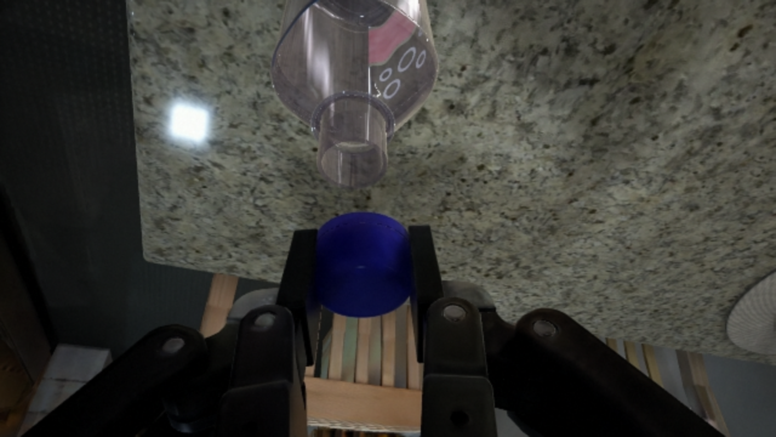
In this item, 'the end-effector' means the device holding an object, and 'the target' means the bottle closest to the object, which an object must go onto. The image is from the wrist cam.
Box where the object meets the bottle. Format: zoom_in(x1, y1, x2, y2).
zoom_in(220, 90, 490, 360)
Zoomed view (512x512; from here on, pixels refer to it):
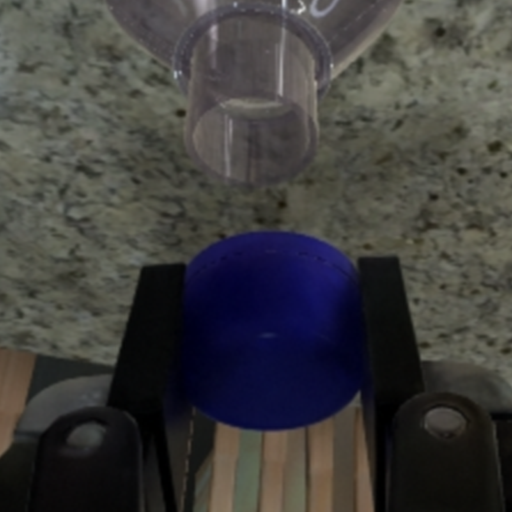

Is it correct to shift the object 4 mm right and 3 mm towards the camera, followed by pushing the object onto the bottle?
No. That move goes the wrong way. Shift the object 4 mm left and 3 mm towards the camera. Then push it straight on.
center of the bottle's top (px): (251, 141)
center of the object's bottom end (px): (270, 289)
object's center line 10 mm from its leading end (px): (271, 339)
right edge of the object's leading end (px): (360, 290)
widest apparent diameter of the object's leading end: 180 px
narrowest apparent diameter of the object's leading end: 111 px
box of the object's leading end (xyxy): [180, 229, 360, 340]
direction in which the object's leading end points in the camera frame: [-0.04, -0.75, 0.66]
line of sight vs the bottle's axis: 43 degrees
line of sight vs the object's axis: 52 degrees
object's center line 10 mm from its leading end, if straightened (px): (270, 339)
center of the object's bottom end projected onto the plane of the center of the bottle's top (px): (271, 152)
